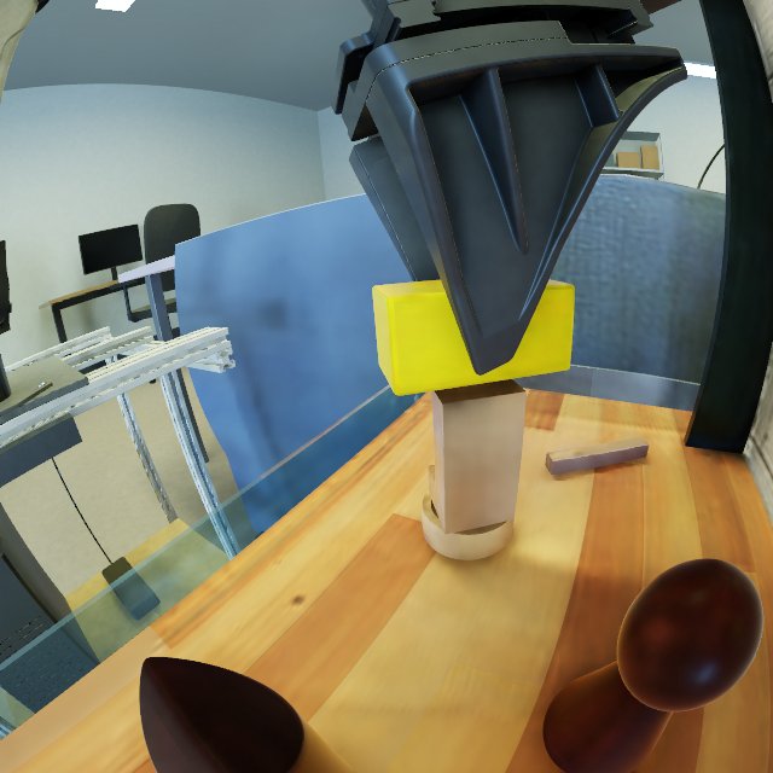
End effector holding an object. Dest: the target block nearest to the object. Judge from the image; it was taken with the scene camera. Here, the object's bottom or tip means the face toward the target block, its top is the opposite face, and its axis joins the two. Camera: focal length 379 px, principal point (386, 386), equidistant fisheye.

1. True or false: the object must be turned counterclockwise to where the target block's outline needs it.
False
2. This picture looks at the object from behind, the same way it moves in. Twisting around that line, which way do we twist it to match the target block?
Clockwise.
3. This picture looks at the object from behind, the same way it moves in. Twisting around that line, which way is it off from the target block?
Counterclockwise.
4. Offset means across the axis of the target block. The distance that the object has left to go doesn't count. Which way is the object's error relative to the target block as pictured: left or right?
Left
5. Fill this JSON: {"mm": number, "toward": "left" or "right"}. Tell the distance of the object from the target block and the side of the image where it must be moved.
{"mm": 1.5, "toward": "right"}
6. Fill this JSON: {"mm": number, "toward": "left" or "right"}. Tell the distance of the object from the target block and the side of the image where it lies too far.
{"mm": 1.5, "toward": "left"}
